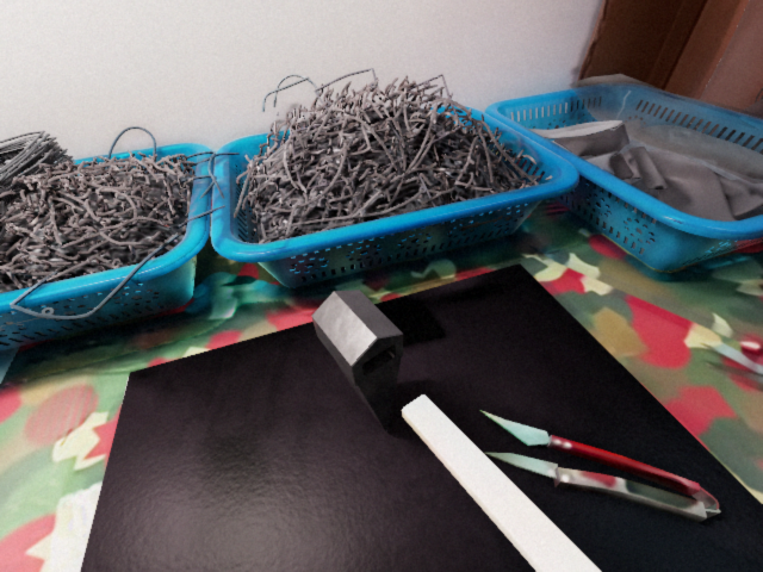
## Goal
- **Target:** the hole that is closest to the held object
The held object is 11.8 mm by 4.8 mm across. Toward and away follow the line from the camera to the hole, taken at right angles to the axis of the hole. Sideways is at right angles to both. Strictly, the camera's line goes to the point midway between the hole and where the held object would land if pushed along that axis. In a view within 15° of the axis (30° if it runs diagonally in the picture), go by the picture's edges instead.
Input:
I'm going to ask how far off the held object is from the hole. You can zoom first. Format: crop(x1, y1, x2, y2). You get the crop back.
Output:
crop(300, 310, 500, 510)
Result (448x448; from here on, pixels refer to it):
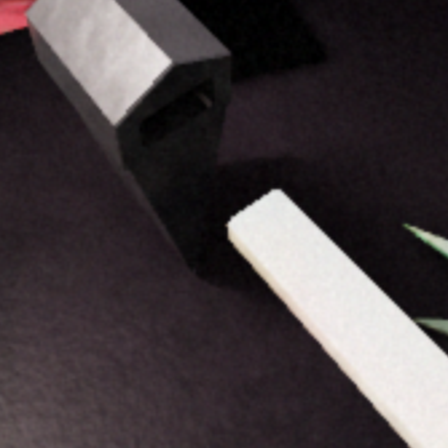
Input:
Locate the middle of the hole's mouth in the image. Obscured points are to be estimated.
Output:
(178, 112)
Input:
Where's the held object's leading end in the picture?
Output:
(252, 210)
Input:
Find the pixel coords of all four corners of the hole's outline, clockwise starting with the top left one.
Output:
(138, 122), (213, 74), (214, 104), (143, 151)
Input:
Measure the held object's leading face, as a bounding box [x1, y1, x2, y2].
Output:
[223, 183, 279, 237]
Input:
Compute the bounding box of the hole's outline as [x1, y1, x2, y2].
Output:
[138, 74, 214, 151]
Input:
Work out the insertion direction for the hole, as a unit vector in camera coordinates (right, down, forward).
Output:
[-0.59, -0.54, 0.60]
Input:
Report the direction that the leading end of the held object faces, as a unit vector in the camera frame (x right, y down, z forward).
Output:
[-0.56, -0.43, 0.71]
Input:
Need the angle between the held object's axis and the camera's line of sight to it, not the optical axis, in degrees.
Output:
61°
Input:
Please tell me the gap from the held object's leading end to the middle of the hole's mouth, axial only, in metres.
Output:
0.0211 m
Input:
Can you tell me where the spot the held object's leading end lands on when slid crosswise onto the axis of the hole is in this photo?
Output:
(252, 196)
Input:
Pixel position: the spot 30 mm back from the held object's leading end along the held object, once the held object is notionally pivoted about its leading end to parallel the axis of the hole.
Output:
(382, 360)
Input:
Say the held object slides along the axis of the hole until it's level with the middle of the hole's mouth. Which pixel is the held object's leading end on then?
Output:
(179, 127)
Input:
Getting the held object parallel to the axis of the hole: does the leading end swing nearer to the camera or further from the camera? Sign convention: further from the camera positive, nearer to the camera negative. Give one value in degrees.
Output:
-9
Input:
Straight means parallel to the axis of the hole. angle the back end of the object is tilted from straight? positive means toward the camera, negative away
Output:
+9°
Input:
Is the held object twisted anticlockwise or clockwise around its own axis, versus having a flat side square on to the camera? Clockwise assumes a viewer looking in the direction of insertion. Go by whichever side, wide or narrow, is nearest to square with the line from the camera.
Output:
clockwise
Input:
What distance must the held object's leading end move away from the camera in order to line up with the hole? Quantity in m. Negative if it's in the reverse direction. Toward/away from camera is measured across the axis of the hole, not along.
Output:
-0.0046
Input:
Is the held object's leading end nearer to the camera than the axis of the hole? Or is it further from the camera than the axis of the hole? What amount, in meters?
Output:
further, 0.0046 m
